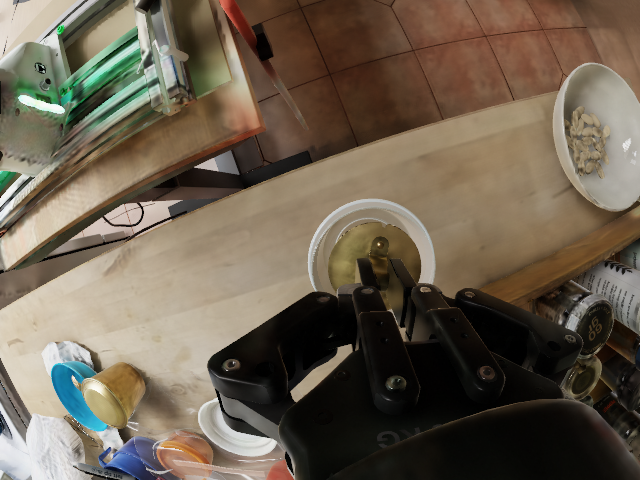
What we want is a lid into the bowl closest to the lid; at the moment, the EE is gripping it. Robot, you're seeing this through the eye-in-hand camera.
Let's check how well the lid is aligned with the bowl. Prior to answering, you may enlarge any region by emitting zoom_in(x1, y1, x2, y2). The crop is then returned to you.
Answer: zoom_in(230, 160, 470, 400)
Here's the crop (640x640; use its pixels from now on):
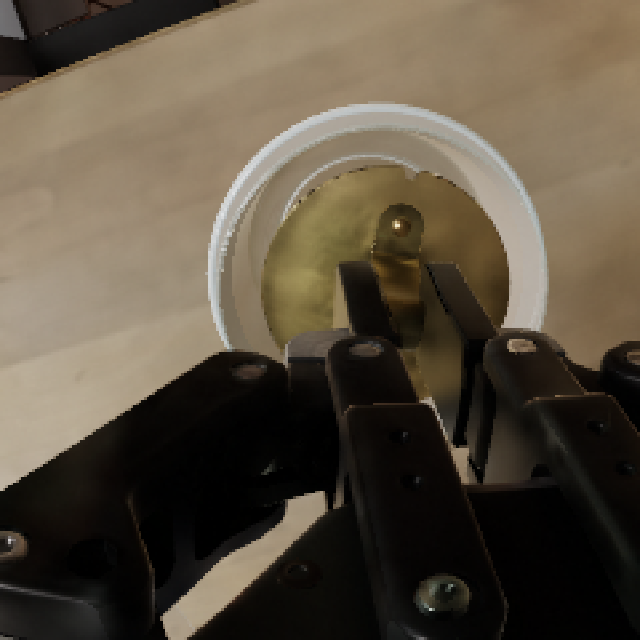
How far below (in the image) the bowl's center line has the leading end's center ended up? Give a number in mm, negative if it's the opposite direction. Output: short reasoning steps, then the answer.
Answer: Leading end at (386, 289), bowl at (384, 294)
Gap along the axis ≈ 12.3 mm
Pushed straight in, it lands at (382, 277)
Its miss has a component of 16.7 px up in the image
Scale that way ≈ 3.84 px/mm
Offset = 16.7 / 3.84 = 4.3 mm
=> -4.3
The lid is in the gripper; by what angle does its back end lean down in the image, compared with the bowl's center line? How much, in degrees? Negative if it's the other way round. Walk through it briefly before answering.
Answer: Leading end at (386, 289)
20 mm back along its center line: (392, 313)
If it were straight, that would be at (394, 311)
The difference has a component of 2.2 px down in the image
At about 4.48 px/mm, that's 2.2 / 4.48 = 0.5 mm
Its back end leans asin(0.5 / 20) = 1° that way, so its leading end points up in the image
=> 1
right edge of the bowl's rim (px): (544, 295)
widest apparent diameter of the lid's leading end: 248 px
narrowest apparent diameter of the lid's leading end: 236 px
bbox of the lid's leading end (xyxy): [261, 165, 508, 403]
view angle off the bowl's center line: 15°
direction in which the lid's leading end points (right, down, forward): [0.11, -0.18, 0.98]
